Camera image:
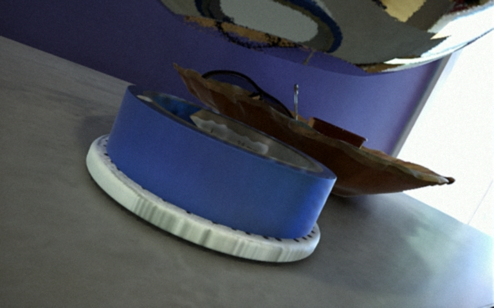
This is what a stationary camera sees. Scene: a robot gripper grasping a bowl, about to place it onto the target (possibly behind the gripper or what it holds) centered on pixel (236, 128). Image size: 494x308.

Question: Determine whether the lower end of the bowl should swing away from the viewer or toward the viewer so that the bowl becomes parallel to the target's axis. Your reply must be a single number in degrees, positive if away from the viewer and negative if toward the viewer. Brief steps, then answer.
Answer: If it were straight, the bowl would be seen about 99° from end-on
It's seen about 95° from end-on
Its top leans 99 - 95 = 4° toward the viewer, so its lower end points away from the viewer
Answer: -4

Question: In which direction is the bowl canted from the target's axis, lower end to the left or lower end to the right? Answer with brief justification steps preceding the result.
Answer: Lower end at (271, 48)
10 mm back along its center line: (278, 24)
If it were straight, that would be at (280, 26)
The difference has a component of 2.9 px to the left
At about 2.35 px/mm, that's 2.9 / 2.35 = 1.2 mm
Its top leans asin(1.2 / 10) = 7° that way, so its lower end points to the right
Answer: Right
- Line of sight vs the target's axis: 84°
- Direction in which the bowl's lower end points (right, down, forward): [-0.28, 0.93, 0.23]
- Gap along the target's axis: 37.4 mm
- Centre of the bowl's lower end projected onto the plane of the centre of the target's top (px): (237, 127)
